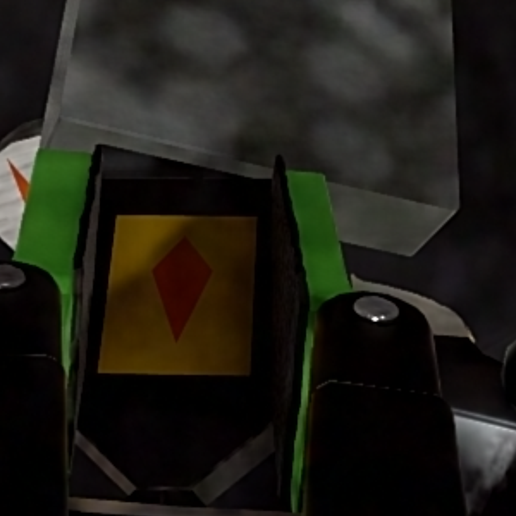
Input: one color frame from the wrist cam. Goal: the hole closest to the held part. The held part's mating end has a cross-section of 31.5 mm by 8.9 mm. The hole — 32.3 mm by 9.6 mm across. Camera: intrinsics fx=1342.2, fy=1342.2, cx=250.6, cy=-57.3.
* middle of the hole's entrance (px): (195, 181)
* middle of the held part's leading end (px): (192, 191)
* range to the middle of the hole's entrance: 20.7 cm
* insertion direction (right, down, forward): [0.06, -0.77, 0.64]
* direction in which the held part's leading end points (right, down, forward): [0.04, -0.76, 0.65]
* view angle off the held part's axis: 60.0°
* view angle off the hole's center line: 60.6°
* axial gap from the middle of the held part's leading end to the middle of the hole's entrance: 9.6 mm
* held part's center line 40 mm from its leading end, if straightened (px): (162, 486)
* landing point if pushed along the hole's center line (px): (198, 132)
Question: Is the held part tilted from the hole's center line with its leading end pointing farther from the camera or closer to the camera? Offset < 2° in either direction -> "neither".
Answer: neither
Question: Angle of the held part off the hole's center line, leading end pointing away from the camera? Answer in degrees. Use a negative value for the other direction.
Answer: 1.0
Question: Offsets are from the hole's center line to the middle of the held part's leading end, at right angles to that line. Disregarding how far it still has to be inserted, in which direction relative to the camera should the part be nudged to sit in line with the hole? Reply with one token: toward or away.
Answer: away
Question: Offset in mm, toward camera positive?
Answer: 14.3 mm
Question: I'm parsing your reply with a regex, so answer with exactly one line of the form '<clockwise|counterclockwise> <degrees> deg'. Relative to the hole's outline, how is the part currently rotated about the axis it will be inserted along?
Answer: counterclockwise 22.4 deg
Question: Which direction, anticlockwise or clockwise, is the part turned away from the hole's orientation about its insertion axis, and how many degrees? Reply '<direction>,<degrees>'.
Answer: anticlockwise,22.4
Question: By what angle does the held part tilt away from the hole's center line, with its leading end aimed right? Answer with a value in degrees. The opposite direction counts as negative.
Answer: -1.0
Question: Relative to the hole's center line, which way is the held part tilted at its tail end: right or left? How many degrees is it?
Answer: right, 1.0°
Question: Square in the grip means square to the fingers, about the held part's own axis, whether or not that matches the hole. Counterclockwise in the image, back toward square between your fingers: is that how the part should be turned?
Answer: No
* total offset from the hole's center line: 14.3 mm
